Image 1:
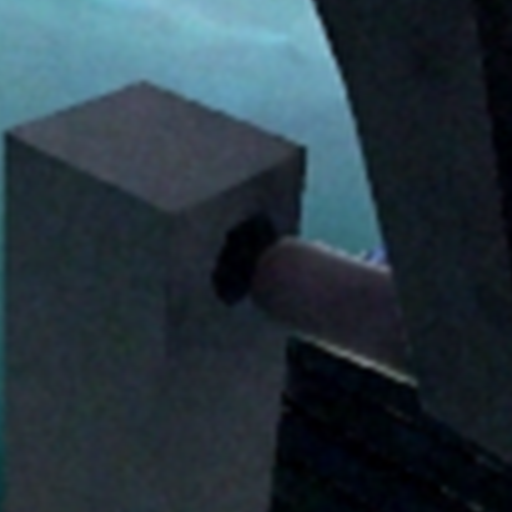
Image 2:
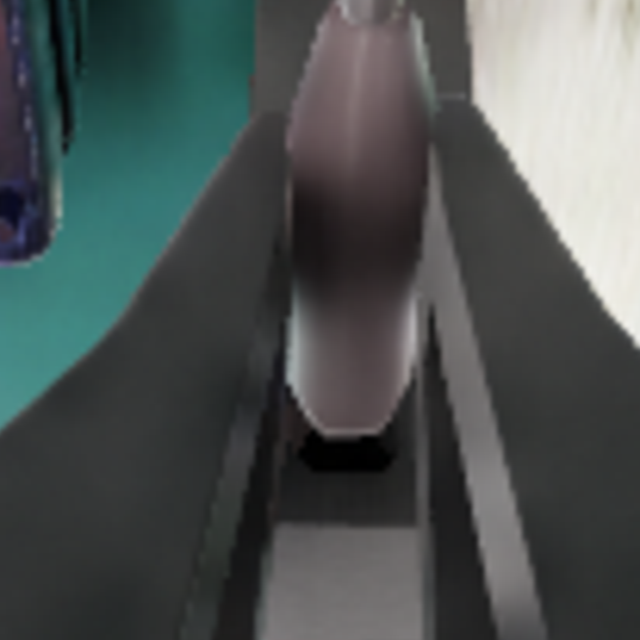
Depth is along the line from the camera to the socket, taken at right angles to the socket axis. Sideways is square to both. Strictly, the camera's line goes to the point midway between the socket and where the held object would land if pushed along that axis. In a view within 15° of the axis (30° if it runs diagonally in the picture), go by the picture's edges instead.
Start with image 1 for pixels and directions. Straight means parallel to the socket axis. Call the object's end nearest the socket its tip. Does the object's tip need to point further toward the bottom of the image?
No
